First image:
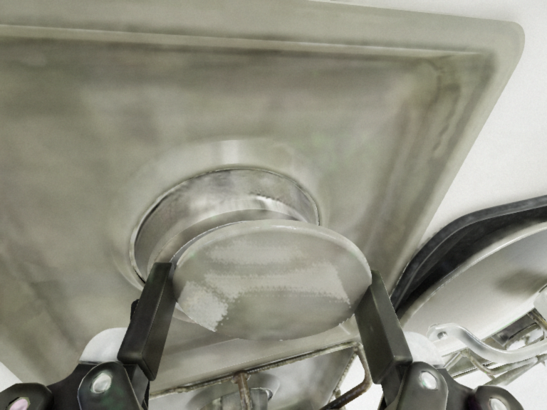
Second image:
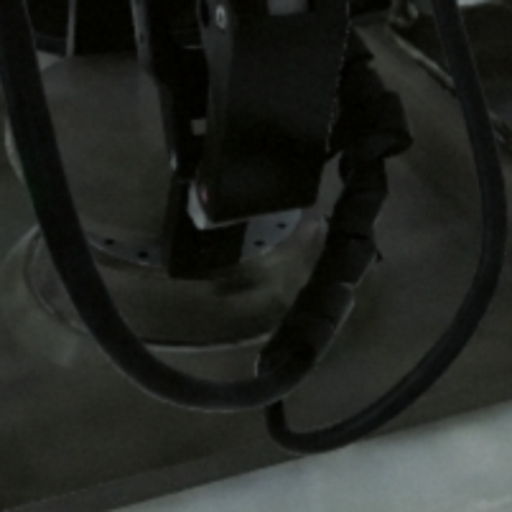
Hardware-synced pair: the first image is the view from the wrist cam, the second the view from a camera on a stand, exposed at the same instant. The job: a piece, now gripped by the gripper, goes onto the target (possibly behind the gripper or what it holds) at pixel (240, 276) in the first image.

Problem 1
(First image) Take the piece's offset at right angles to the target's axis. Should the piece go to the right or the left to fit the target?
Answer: It should go to the left.

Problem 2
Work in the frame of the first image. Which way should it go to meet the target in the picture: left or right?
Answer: Left

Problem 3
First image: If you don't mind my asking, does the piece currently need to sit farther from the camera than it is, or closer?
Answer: farther

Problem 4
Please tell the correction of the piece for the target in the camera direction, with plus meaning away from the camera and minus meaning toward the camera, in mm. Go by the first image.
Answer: +5 mm

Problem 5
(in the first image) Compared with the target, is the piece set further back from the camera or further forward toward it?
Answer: Further forward

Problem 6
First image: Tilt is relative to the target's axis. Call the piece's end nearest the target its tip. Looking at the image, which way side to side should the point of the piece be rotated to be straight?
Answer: Left
